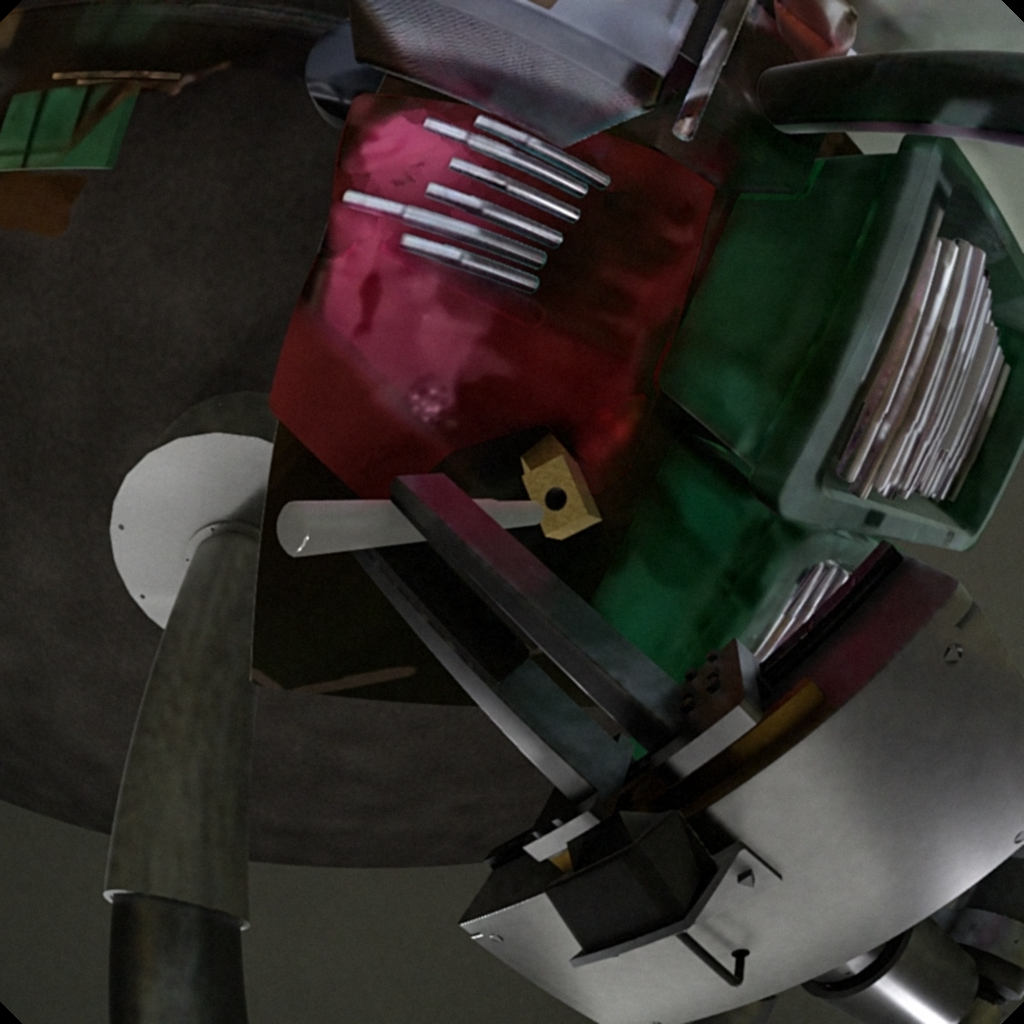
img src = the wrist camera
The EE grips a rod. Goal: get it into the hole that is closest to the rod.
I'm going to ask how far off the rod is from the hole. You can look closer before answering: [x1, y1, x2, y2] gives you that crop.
[470, 460, 570, 560]
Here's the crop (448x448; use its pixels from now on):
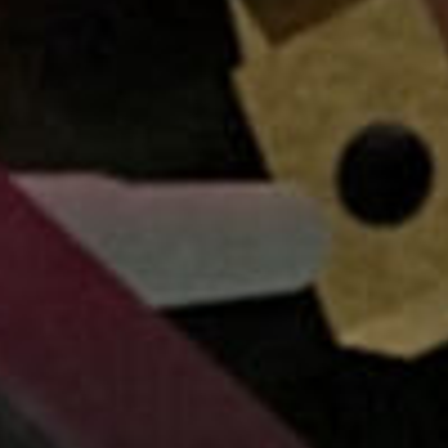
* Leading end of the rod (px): [287, 237]
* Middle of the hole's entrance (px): [384, 175]
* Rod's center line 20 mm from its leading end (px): [193, 243]
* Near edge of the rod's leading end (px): [334, 253]
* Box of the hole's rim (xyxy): [338, 125, 430, 225]
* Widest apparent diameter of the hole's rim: 100 px
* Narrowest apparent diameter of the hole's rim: 91 px
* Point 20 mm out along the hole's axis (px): [308, 145]
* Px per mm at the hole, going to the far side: 8.8
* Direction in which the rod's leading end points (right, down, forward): [0.44, -0.03, 0.90]
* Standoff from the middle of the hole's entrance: 25.9 mm
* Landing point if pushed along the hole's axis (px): [388, 266]

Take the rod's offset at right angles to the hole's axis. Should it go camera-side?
No.

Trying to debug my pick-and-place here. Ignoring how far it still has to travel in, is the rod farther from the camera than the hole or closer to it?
Closer

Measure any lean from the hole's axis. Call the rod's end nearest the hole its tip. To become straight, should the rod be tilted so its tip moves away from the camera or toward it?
It should be tilted so its tip moves toward the camera.

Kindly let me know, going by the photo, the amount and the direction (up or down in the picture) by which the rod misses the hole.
Down, 8.9 mm
